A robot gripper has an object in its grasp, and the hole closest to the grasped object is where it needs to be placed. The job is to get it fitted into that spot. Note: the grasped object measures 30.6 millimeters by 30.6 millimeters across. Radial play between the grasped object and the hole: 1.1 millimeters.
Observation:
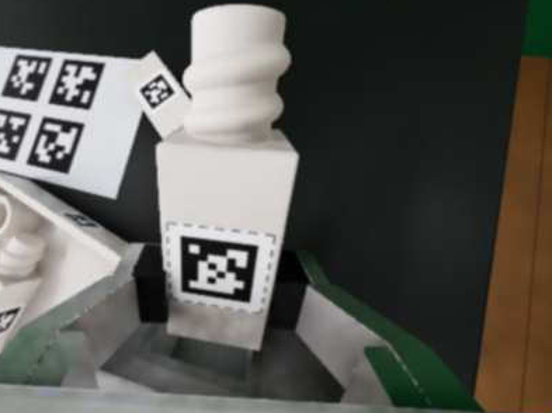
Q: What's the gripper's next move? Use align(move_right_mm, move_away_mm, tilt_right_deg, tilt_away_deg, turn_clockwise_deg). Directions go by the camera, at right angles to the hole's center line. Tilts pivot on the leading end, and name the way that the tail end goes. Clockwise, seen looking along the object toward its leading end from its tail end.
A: align(-2.8, -3.2, 1, 0, 5)
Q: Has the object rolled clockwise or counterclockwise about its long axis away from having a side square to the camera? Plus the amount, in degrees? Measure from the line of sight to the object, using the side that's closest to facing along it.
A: 4° clockwise
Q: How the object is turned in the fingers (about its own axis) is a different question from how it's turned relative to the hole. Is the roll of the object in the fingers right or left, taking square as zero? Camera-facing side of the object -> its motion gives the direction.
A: left
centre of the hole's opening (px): (209, 319)
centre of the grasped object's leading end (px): (218, 303)
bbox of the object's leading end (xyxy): [166, 270, 260, 352]
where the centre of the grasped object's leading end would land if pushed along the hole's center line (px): (217, 312)
